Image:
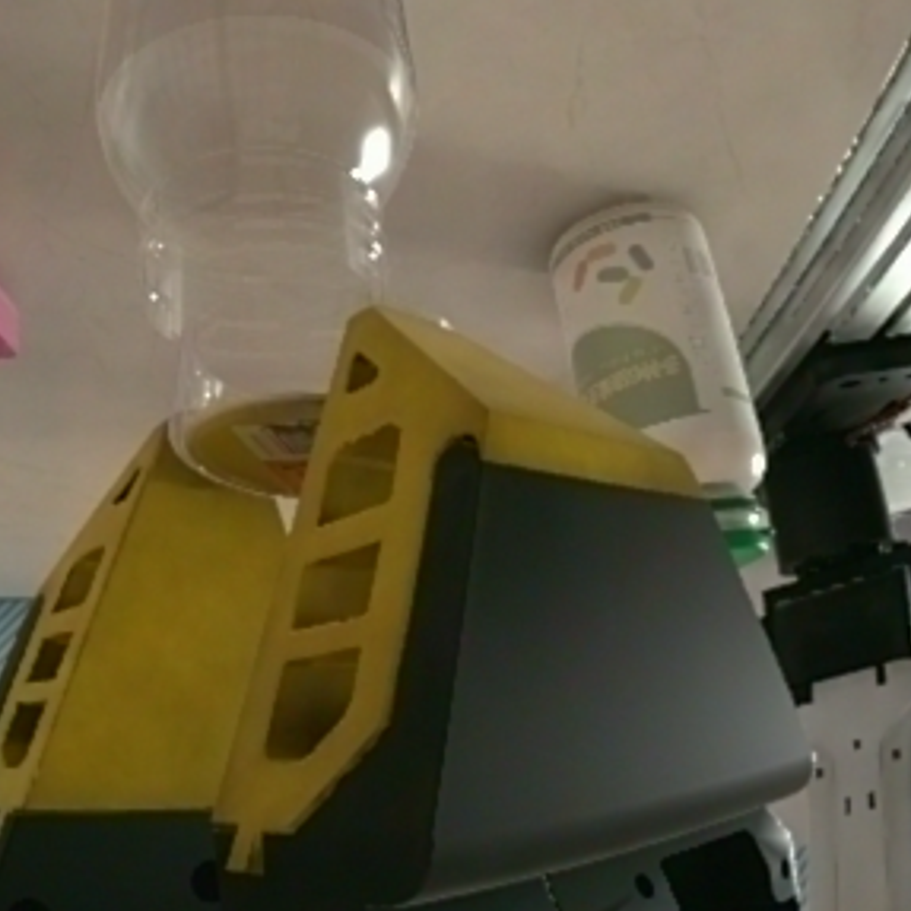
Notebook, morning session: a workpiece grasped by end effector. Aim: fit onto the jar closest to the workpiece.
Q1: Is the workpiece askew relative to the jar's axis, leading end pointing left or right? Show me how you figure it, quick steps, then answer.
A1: Leading end at (322, 354)
10 mm back along its center line: (318, 421)
If it were straight, that would be at (327, 422)
The difference has a component of 9.7 px left
At about 7.58 px/mm, that's 9.7 / 7.58 = 1.3 mm
Its back end leans asin(1.3 / 10) = 7° that way, so its leading end points right
Answer: right
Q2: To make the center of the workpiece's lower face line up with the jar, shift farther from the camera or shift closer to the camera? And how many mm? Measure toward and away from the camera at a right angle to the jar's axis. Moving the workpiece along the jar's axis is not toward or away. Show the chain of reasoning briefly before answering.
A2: Leading end at (322, 354), jar at (263, 307)
Gap along the axis ≈ 6.1 mm
Pushed straight on, it lands at (319, 315)
Its miss has a component of 10.9 px farther from the camera
Scale that way ≈ 3.4 px/mm
Offset = 10.9 / 3.4 = 3.2 mm
Answer: 3.2 mm closer
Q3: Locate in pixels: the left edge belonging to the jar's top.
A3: (142, 313)
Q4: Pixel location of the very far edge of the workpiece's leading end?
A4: (322, 413)
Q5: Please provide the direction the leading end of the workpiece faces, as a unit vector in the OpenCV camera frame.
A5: [0.03, -0.80, 0.59]
